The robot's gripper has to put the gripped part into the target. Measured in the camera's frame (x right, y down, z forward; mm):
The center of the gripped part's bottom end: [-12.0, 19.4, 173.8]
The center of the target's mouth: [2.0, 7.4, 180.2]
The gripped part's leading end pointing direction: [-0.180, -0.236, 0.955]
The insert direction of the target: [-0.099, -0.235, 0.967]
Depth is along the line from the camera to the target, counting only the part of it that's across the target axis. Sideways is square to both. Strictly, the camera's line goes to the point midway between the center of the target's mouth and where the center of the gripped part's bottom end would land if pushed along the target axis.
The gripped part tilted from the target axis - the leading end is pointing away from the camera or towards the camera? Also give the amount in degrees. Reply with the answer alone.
towards, 1°

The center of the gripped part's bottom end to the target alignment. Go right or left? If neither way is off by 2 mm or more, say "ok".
right

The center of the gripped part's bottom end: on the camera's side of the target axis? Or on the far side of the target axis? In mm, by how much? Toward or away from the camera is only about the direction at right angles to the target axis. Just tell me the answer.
far side, 7 mm

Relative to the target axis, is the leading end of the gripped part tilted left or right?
left
